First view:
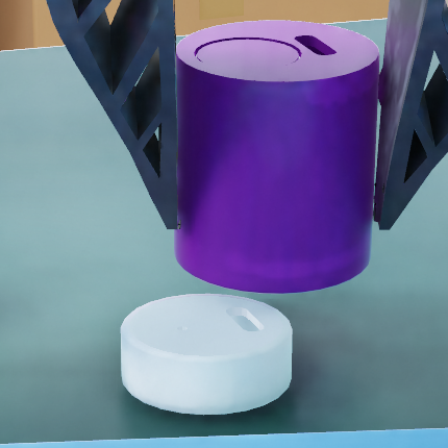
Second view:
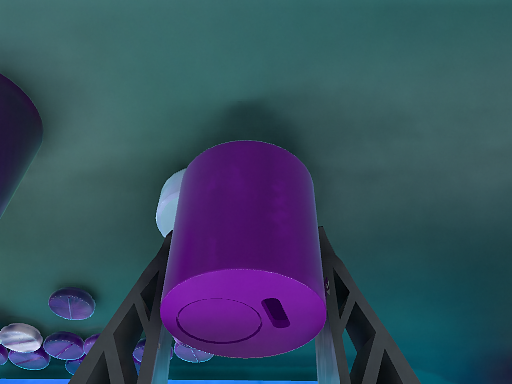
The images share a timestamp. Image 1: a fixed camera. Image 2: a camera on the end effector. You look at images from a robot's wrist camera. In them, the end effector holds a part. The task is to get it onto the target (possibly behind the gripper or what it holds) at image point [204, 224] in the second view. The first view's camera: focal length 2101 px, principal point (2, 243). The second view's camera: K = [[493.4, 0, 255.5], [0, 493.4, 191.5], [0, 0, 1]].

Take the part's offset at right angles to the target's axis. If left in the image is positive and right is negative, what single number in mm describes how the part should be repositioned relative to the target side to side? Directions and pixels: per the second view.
+8.7 mm
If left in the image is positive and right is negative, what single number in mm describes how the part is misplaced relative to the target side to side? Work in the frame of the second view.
-8.7 mm
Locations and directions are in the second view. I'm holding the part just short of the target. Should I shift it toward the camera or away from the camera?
I should shift it away from the camera.
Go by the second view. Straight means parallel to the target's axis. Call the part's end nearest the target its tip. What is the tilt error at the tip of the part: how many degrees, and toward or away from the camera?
2° toward the camera
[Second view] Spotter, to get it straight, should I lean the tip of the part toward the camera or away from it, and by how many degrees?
Away from the camera, 2°
